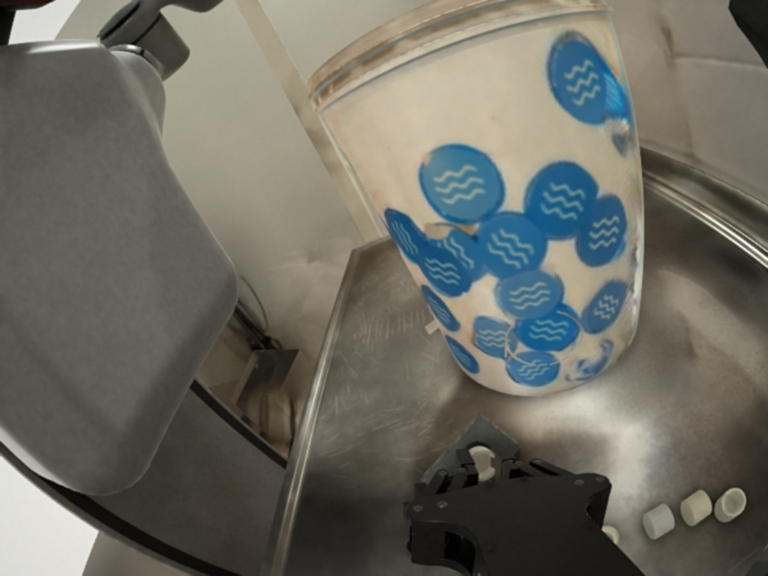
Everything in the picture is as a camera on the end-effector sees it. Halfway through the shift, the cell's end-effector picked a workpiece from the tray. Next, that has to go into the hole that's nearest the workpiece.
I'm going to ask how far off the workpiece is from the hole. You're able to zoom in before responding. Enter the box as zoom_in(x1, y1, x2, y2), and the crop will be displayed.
zoom_in(420, 400, 520, 500)
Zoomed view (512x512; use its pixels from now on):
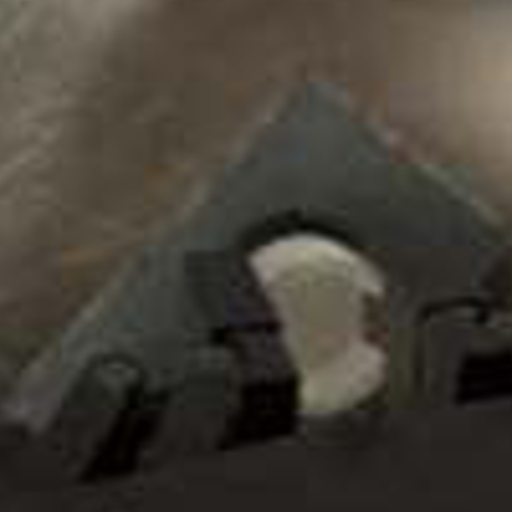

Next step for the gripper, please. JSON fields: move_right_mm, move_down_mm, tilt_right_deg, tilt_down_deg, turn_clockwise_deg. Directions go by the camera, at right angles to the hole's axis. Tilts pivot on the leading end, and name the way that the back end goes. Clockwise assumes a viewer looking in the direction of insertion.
{"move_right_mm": -0.1, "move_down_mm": 0.3, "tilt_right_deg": -10, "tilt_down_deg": 3, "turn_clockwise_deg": 0}

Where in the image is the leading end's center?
(295, 310)

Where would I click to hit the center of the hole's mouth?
(290, 283)

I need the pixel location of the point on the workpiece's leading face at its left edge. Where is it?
(217, 315)

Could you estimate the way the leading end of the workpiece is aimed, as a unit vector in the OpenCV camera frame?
[0.05, 0.30, 0.95]

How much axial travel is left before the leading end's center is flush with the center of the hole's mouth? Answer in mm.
Unclear from nearly end-on: about 11 to 35 mm. A side view would settle it.

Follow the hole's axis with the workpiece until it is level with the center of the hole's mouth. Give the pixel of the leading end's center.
(291, 281)
